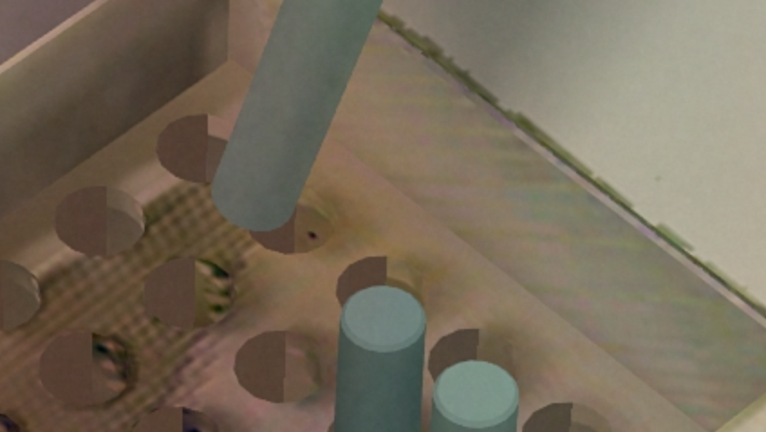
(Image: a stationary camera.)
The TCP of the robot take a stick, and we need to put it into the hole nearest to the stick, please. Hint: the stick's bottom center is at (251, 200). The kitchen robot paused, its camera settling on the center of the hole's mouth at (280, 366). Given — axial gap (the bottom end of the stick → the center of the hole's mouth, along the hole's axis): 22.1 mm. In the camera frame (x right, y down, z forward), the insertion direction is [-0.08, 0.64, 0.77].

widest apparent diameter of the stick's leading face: 86 px
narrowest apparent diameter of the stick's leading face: 64 px
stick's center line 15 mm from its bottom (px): (292, 99)
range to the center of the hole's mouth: 57.3 cm
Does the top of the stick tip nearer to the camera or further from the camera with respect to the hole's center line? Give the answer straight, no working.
nearer
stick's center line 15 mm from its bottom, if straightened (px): (254, 92)
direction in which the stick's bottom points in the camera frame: [-0.31, 0.59, 0.74]
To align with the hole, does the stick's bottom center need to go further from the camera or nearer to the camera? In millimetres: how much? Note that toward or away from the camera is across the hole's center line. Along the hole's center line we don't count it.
1.6 mm nearer
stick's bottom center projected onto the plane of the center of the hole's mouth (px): (246, 352)
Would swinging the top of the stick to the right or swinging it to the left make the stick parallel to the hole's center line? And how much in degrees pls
13° left
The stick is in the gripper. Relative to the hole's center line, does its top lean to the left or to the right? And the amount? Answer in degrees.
13° right
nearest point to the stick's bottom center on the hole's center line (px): (286, 214)
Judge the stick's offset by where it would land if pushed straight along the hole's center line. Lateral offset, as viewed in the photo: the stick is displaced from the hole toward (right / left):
Left
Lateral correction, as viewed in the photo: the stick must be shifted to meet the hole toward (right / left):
Right
